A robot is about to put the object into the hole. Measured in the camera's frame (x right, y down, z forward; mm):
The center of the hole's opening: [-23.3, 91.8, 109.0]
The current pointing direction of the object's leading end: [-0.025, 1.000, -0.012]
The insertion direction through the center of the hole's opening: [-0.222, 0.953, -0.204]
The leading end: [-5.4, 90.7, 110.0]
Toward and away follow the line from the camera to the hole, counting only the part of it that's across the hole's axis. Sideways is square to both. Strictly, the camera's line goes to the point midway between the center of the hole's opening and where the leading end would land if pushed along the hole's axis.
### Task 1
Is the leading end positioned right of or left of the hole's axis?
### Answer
Right
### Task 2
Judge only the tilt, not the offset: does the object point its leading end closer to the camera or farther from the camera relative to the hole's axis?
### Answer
Farther
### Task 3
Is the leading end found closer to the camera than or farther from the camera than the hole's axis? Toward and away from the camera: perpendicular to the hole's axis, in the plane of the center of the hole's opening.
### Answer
Farther
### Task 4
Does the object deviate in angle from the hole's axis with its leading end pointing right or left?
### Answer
Right
